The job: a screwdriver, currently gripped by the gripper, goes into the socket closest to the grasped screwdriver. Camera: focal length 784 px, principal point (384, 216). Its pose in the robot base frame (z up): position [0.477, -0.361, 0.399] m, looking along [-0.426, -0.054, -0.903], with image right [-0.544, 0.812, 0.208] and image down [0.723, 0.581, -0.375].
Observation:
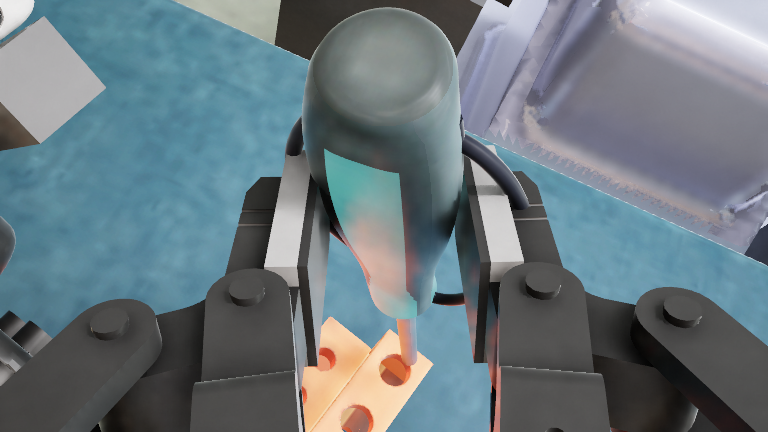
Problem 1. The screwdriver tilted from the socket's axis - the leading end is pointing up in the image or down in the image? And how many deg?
down, 0.6°
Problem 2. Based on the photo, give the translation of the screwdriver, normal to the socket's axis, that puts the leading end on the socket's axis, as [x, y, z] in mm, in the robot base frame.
[2.1, -2.6, 0.0]
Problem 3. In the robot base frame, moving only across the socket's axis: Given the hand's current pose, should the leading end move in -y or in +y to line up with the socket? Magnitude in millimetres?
-y, 3 mm
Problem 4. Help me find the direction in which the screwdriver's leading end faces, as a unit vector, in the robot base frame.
[-0.13, 0.22, -0.97]
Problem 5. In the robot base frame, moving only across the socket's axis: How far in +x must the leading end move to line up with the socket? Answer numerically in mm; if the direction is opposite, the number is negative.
+2
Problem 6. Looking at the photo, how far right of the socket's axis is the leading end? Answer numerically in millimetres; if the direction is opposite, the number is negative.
+3
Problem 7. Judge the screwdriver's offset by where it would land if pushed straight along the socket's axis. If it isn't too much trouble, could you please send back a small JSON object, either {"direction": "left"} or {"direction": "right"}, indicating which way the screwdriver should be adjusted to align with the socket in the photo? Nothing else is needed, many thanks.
{"direction": "left"}
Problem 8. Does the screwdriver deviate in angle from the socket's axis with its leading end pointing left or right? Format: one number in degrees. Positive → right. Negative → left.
+14.9
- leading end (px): (410, 363)
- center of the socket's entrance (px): (394, 369)
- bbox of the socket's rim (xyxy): [379, 354, 410, 385]
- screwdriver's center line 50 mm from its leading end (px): (407, 329)
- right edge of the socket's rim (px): (410, 370)
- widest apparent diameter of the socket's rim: 32 px
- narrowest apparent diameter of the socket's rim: 30 px
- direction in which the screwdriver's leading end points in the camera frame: [0.05, 0.39, 0.92]
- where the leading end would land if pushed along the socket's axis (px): (403, 369)
